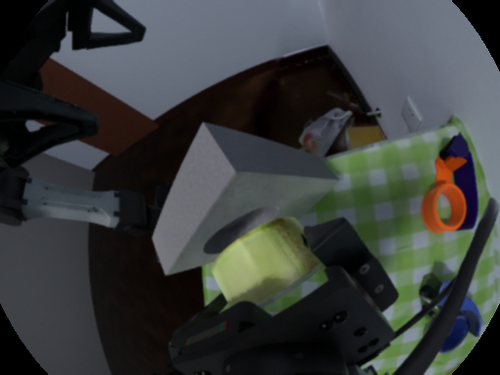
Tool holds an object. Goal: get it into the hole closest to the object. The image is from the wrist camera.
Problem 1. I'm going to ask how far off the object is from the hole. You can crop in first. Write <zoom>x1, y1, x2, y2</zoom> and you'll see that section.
<zoom>140, 150, 350, 360</zoom>
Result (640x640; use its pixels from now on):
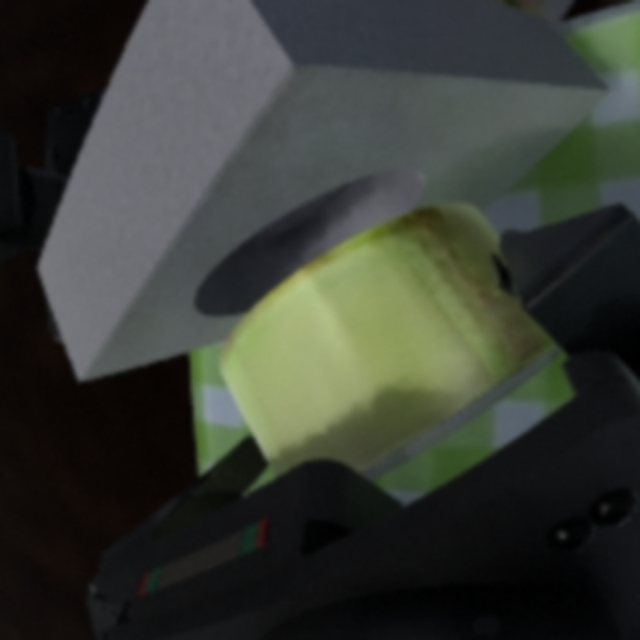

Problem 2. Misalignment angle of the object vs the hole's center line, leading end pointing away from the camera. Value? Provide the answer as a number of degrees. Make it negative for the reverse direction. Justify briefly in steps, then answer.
If it were straight, the object would be seen about 80° from end-on
It's seen about 72° from end-on
Its back end leans 80 - 72 = 8° towards the camera, so its leading end points away from the camera
=> 8

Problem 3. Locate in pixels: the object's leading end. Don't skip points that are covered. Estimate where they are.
[357, 303]

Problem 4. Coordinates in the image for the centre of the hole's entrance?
[314, 250]

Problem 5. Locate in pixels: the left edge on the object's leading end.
[229, 377]

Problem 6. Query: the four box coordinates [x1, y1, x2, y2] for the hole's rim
[194, 169, 424, 316]

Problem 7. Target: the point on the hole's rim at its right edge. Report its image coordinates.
[425, 184]

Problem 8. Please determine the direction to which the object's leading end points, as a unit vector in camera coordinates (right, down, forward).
[-0.49, -0.66, 0.57]

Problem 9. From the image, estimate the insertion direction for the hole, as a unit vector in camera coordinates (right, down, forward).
[-0.50, -0.74, 0.45]

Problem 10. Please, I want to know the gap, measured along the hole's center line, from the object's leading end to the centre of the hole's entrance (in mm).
26.1

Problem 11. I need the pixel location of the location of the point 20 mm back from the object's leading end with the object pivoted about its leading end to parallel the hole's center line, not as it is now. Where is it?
[396, 363]

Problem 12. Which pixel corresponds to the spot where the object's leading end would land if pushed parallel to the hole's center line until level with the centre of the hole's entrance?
[311, 227]
